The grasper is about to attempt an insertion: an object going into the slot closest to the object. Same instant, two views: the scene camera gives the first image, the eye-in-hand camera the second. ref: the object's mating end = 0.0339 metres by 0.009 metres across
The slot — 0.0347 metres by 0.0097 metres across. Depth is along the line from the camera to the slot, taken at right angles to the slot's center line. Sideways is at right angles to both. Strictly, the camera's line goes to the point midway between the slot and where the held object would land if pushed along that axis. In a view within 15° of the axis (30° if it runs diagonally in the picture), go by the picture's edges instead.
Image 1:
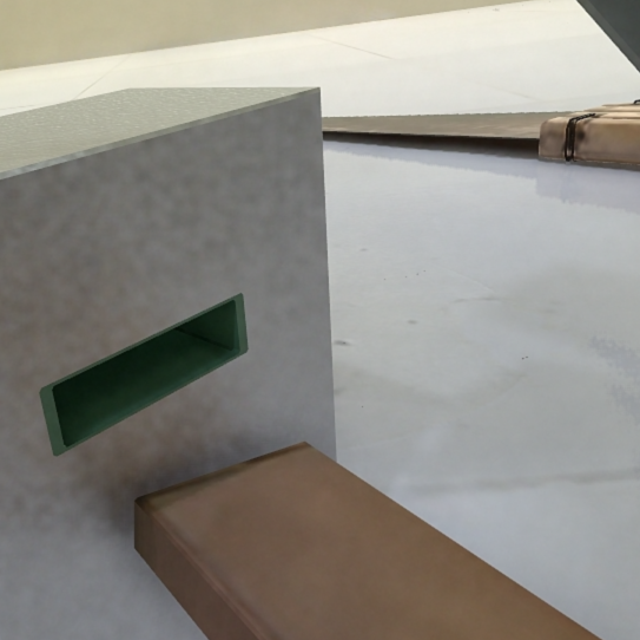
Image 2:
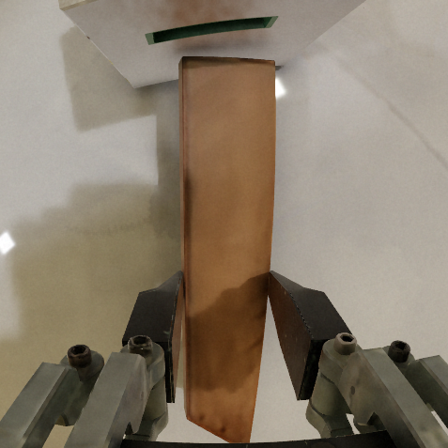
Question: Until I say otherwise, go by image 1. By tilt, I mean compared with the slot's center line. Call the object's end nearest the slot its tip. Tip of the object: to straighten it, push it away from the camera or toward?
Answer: Toward
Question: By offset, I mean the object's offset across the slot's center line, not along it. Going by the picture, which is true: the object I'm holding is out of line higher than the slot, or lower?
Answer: lower
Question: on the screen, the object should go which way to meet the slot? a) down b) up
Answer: b
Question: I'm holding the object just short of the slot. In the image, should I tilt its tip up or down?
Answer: Down
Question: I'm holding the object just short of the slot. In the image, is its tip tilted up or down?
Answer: Up
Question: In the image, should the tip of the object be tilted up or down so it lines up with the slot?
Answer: down
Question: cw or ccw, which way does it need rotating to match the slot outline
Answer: ccw
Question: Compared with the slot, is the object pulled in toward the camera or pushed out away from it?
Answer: Pushed out
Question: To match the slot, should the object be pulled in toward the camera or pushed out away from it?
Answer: Pulled in
